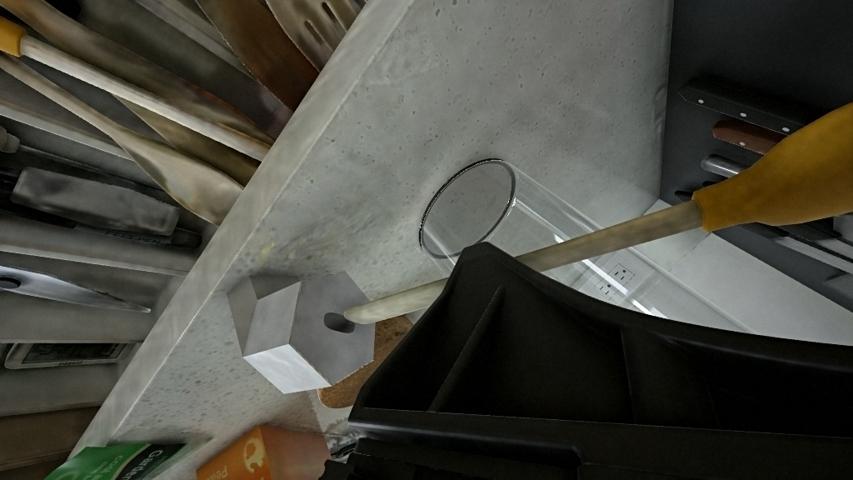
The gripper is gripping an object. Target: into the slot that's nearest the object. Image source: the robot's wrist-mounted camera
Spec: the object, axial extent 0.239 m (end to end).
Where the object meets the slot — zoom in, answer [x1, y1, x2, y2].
[300, 210, 480, 390]
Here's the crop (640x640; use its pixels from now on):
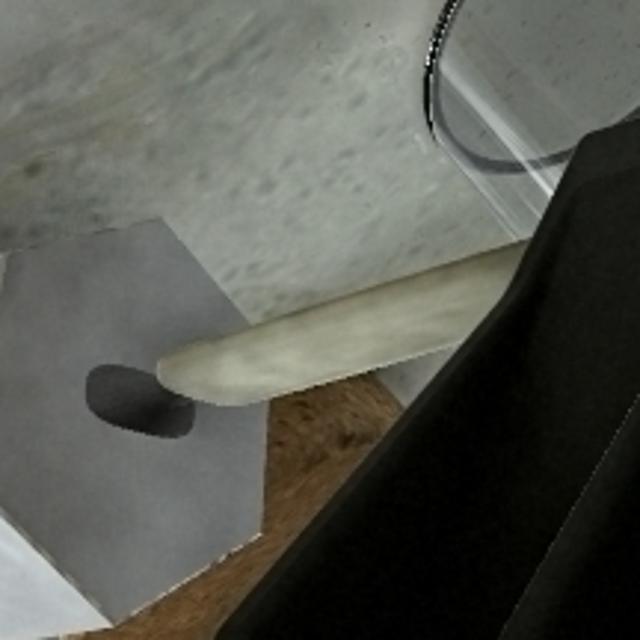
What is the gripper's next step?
It's lined up and straight, so guide it straight in.
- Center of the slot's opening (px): (142, 401)
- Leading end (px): (194, 383)
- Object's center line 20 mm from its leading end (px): (289, 354)
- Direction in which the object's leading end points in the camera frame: [-0.79, 0.33, 0.52]
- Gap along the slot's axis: 1.20 cm
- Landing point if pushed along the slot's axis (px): (140, 399)
